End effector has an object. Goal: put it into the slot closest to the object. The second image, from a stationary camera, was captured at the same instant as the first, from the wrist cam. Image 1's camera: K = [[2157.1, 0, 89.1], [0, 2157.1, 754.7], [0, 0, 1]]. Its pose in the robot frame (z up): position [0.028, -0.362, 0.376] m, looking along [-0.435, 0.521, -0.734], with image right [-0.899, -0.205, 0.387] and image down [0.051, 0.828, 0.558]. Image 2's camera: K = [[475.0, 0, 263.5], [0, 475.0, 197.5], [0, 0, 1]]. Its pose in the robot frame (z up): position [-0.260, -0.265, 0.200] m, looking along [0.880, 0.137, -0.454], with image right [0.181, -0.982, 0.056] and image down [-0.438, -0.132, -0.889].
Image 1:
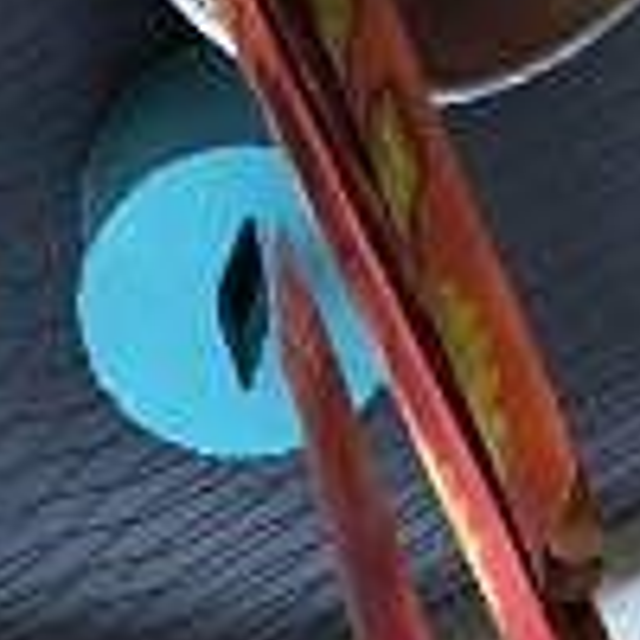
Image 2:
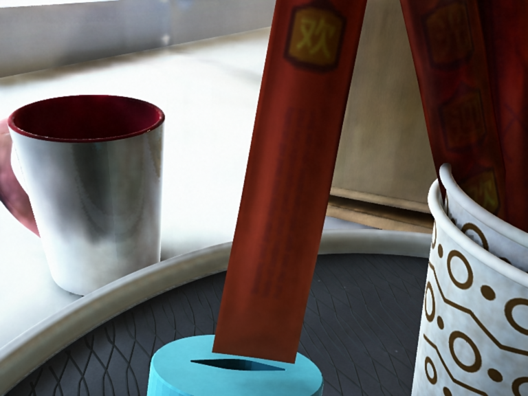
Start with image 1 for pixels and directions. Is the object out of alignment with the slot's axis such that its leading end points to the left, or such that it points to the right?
Left

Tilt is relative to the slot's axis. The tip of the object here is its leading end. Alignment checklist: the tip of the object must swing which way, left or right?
right

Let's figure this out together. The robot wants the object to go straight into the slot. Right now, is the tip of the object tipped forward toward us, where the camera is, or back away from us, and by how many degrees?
Back away from us, 3 degrees.

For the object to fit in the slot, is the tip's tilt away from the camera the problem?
Yes

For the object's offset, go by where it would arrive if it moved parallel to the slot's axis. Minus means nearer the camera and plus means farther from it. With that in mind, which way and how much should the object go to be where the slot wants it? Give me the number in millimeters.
+3 mm

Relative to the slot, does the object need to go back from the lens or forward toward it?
Back from the lens, 3 mm.
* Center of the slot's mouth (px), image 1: [243, 306]
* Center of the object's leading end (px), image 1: [277, 292]
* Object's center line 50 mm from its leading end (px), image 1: [309, 396]
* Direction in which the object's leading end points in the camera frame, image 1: [-0.01, -0.48, 0.88]
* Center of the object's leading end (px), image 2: [253, 358]
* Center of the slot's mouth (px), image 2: [238, 364]
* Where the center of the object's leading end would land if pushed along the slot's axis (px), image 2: [251, 372]
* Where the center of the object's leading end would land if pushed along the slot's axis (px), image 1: [276, 283]
